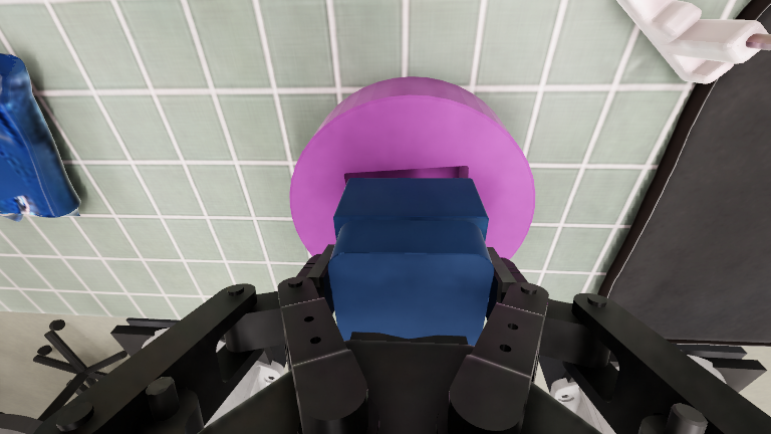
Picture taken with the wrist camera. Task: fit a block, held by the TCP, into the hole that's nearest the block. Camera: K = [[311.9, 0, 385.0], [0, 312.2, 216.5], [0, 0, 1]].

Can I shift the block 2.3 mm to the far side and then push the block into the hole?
Not yet. Tilt the block's rear end 4° to the far side, pivoting on its leading end. Twist it 4° counterclockwise, as seen from its rear end. Then make that move, and push it straight in.

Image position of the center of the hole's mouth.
(408, 220)

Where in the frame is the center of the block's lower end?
(409, 229)

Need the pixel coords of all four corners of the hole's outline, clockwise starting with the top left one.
(343, 173), (468, 165), (463, 260), (361, 262)

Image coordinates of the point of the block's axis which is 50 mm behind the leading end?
(408, 295)

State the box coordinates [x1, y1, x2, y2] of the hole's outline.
[343, 165, 468, 262]

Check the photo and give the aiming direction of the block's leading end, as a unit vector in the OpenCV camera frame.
[0.07, -0.52, 0.85]

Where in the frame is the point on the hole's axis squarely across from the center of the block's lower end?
(408, 233)

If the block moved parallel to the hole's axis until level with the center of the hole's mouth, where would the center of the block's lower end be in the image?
(409, 217)
